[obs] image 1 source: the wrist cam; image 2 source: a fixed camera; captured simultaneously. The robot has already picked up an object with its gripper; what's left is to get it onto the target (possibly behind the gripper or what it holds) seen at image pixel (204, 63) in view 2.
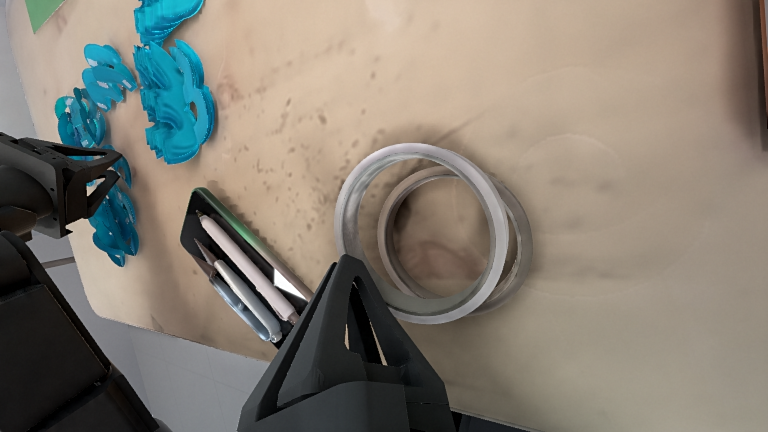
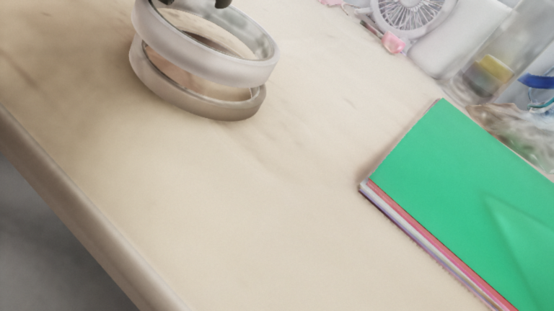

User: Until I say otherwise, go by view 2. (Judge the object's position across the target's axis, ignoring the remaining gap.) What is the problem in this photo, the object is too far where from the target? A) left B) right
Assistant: A

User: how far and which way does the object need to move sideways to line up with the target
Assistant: 4.8 mm right

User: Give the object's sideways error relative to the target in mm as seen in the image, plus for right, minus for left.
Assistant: -4.8 mm

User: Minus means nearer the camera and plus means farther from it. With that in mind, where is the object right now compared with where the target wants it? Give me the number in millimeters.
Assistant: +14.9 mm

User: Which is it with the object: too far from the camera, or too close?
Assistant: Too far from the camera, 14.9 mm.

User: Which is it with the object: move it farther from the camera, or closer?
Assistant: Move it closer to the camera, 14.9 mm.
